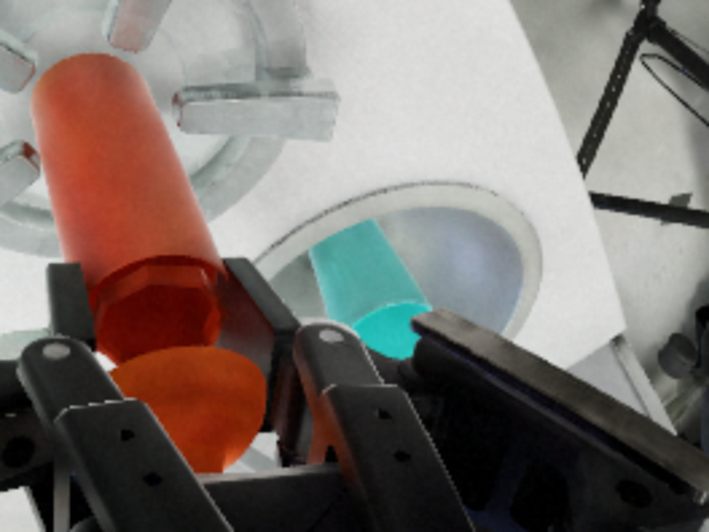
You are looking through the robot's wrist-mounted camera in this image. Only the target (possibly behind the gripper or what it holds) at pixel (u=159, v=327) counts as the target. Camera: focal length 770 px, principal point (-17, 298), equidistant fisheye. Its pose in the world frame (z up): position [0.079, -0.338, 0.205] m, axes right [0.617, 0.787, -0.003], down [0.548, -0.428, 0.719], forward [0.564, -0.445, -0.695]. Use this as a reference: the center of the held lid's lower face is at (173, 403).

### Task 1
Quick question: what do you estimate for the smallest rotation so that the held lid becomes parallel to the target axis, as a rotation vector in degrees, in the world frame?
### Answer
[-1, 0, 0]
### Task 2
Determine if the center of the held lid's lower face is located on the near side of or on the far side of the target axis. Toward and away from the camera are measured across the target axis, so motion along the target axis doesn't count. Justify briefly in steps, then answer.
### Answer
Leading end at (173, 403), target at (159, 327)
Gap along the axis ≈ 22.3 mm
Pushed straight on, it lands at (156, 315)
Its miss has a component of 12.5 px to the near side
Scale that way ≈ 3.19 px/mm
Offset = 12.5 / 3.19 = 3.9 mm
Final answer: Near side
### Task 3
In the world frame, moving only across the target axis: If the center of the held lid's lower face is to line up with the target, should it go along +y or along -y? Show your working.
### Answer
Move right ≈ 0.1 mm, along [0.36, 0.93, 0.00]
Move to the far side ≈ 3.9 mm, along [0.93, -0.36, 0.00]
y: 0.1 × 0.93 + 3.9 × -0.36 = -1.3 mm
Final answer: -y
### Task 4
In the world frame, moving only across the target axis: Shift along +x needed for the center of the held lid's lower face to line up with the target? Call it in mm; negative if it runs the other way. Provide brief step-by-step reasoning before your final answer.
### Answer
Move right ≈ 0.1 mm, along [0.36, 0.93, 0.00]
Move to the far side ≈ 3.9 mm, along [0.93, -0.36, 0.00]
x: 0.1 × 0.36 + 3.9 × 0.93 = 3.7 mm
Final answer: +3.7
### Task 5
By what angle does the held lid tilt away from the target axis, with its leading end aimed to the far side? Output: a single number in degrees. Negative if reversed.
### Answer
-1
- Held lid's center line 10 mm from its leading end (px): (180, 449)
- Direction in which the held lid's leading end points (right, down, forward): [0.01, -0.73, 0.68]
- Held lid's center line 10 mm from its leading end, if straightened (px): (181, 448)
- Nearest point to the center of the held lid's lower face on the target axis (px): (176, 415)
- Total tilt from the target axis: 1 degree
